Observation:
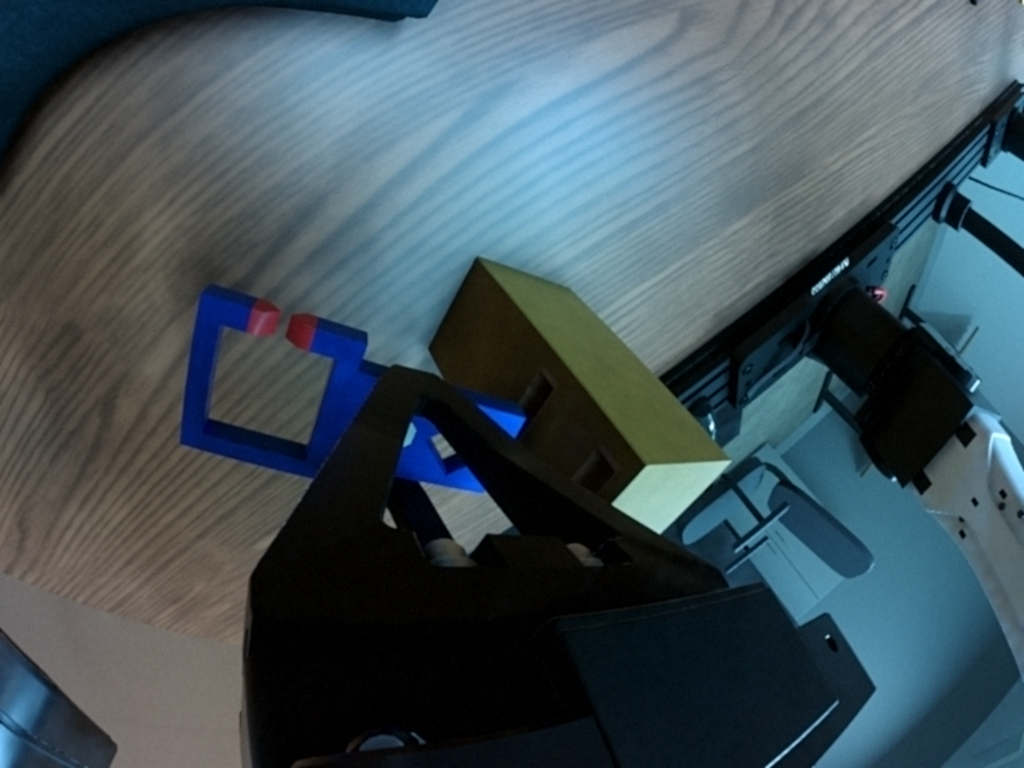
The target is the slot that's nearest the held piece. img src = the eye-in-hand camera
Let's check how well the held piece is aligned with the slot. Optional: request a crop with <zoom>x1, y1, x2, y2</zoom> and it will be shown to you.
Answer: <zoom>150, 288, 630, 768</zoom>
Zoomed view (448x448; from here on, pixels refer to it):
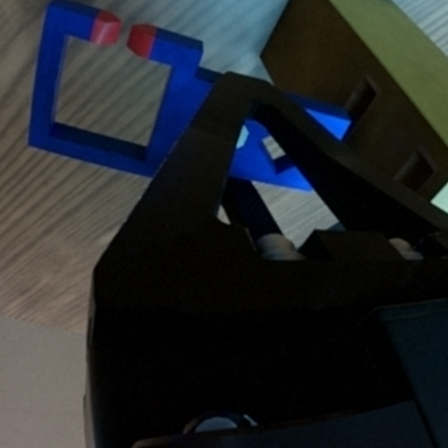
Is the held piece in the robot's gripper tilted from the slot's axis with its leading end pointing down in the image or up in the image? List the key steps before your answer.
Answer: Leading end at [327, 151]
50 mm back along its center line: [165, 111]
If it were straight, that would be at [168, 144]
The difference has a component of 32.6 px up in the image
At about 3.94 px/mm, that's 32.6 / 3.94 = 8.3 mm
Its rear end leans asin(8.3 / 50) = 10° that way, so its leading end points down in the image
=> down
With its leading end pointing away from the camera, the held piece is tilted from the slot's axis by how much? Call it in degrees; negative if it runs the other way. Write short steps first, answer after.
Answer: If it were straight, the held piece would be seen about 51° from end-on
It's seen about 62° from end-on
Its rear end leans 62 - 51 = 11° farther from the camera, so its leading end points closer to the camera
=> -11
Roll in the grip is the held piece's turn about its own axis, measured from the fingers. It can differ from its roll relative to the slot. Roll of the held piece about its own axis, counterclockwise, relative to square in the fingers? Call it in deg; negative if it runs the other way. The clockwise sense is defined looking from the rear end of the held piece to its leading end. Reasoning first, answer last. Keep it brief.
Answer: Across its leading end, its midline runs from [308, 185] to [348, 114]
Square in the fingers, that would run from [307, 181] to [349, 118]
So it's rolled about 7° counterclockwise
=> 7
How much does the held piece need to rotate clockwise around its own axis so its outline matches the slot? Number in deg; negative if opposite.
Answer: 8
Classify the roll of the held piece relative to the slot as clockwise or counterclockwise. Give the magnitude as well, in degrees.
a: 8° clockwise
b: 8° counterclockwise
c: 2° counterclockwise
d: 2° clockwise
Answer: b
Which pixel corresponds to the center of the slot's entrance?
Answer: [346, 120]
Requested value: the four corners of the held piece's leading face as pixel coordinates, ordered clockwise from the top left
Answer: [344, 108], [351, 121], [311, 192], [306, 178]
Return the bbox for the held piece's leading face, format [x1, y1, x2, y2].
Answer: [306, 108, 351, 192]
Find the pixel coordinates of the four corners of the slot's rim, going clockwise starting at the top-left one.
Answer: [364, 76], [377, 94], [330, 160], [320, 143]
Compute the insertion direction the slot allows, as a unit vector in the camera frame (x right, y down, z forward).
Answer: [0.76, 0.11, 0.64]
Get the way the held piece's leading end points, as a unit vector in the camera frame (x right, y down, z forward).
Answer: [0.85, 0.26, 0.45]
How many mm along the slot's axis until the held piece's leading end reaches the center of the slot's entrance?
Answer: 7.1 mm
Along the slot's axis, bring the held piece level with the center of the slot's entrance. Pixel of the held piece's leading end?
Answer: [345, 152]
